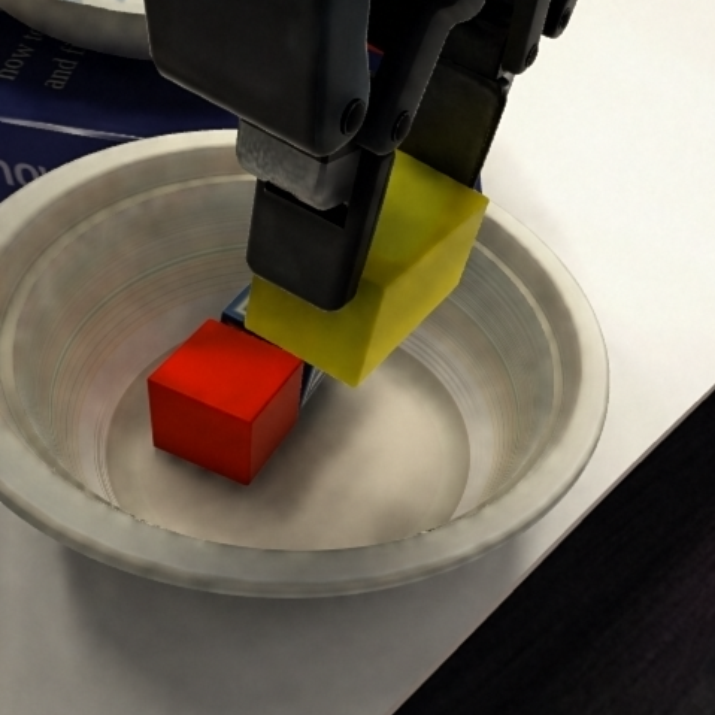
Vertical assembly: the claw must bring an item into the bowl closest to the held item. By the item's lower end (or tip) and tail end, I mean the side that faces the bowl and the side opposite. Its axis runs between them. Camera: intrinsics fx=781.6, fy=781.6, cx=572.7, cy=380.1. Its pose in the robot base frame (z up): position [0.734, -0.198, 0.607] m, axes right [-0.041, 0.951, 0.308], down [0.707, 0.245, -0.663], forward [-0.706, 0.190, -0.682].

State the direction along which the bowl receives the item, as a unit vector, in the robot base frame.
[0.00, 0.00, -1.00]

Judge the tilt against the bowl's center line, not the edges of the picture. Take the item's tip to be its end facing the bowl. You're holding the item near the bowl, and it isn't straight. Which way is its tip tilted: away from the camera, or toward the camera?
toward

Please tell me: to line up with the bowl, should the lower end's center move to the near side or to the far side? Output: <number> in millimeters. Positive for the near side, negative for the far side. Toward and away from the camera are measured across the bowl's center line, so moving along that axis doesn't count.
-2.2

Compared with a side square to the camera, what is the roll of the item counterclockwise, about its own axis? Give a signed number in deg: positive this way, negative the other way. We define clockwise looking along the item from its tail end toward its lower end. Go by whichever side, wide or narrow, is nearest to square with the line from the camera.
-21.1

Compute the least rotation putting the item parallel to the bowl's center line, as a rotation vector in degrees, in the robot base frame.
[4, 5, 0]

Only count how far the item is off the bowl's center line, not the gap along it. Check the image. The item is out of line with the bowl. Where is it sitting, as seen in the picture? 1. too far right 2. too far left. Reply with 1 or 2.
1

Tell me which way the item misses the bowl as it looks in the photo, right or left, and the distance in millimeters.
Right, 10.6 millimeters

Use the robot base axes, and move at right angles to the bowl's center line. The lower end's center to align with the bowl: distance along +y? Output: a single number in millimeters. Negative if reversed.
-10.8

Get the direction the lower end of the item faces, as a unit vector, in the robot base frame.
[0.09, -0.08, -0.99]

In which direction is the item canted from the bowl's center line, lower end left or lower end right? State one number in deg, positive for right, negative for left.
-5.1

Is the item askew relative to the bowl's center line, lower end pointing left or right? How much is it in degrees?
left, 5.1°

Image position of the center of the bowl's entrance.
[316, 307]

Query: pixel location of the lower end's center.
[362, 304]

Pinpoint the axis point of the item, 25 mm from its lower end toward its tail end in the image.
[385, 222]

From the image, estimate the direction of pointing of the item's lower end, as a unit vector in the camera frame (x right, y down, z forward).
[-0.38, 0.70, 0.60]

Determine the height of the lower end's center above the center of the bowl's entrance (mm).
5.4 mm

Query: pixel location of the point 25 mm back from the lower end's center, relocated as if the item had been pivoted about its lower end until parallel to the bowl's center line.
[375, 224]

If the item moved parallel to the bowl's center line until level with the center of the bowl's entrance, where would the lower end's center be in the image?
[359, 319]
